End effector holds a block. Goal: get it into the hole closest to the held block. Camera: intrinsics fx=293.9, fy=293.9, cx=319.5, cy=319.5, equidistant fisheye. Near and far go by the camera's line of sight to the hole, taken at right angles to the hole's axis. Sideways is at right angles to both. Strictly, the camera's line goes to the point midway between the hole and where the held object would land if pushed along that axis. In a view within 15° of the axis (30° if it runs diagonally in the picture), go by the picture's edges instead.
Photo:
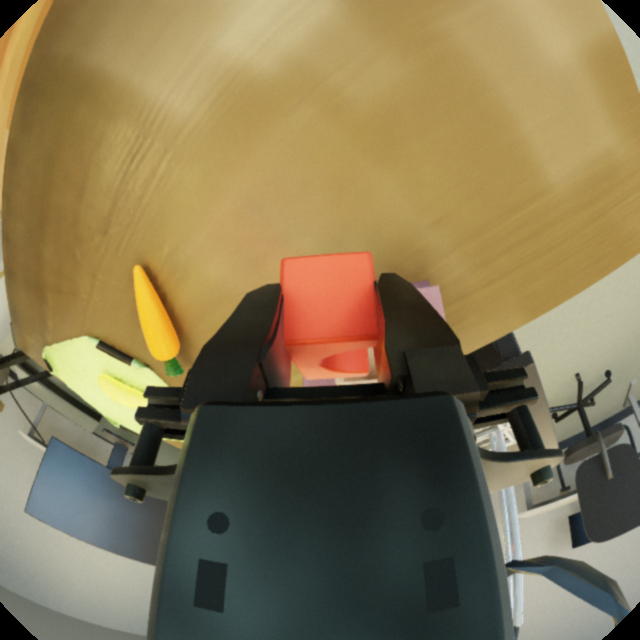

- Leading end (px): [335, 348]
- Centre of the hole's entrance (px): [368, 348]
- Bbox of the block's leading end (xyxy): [304, 317, 368, 380]
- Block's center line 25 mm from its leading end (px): [332, 331]
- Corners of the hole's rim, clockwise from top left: [336, 323], [396, 315], [402, 376], [338, 382]
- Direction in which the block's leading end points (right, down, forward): [0.10, 0.36, 0.93]
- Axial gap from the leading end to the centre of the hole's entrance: 20 mm
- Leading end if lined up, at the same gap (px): [364, 337]
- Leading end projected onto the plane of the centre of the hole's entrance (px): [342, 357]
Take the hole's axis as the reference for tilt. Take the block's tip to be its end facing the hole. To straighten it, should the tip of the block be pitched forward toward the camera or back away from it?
The tip should be pitched forward toward the camera.
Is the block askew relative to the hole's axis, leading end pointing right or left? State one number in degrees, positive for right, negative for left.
-8
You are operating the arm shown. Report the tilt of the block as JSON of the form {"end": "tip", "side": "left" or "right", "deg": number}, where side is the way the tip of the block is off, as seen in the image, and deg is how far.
{"end": "tip", "side": "left", "deg": 8}
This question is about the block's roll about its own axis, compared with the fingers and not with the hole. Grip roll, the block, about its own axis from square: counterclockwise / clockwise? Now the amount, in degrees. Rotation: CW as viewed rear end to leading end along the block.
0°
